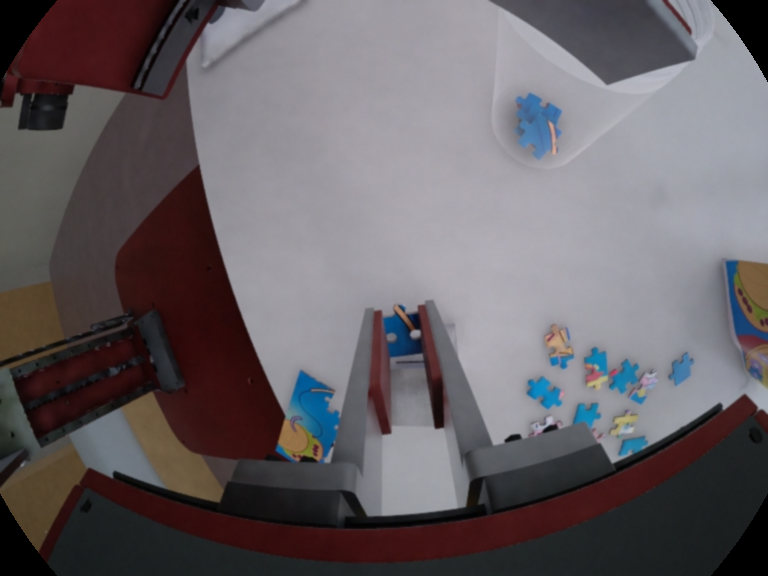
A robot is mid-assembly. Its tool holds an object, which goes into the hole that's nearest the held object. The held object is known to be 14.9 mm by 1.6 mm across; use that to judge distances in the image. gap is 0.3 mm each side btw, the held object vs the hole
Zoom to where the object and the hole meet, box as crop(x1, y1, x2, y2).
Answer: crop(350, 270, 450, 370)
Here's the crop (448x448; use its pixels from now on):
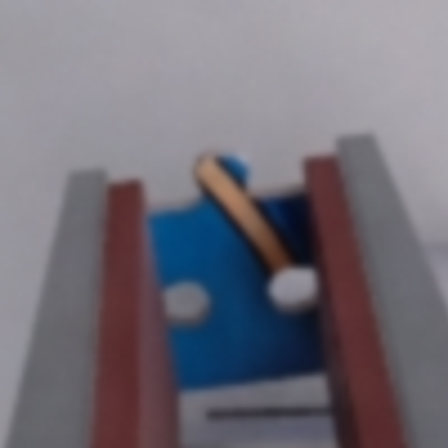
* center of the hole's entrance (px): (281, 412)
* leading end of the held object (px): (252, 379)
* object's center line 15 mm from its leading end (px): (233, 248)
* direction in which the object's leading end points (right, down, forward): [0.15, 0.88, 0.46]
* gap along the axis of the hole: 3.8 mm
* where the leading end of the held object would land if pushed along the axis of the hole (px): (257, 415)

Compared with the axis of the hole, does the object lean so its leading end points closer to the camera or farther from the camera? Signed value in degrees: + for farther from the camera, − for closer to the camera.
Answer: 19.6

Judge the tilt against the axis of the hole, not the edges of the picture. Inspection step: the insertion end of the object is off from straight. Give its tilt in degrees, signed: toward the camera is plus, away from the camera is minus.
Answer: -19.6°

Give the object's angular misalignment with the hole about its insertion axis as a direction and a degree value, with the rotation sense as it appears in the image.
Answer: anticlockwise 14.7 deg

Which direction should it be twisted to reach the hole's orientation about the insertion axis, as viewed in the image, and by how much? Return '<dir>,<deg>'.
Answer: clockwise,14.7
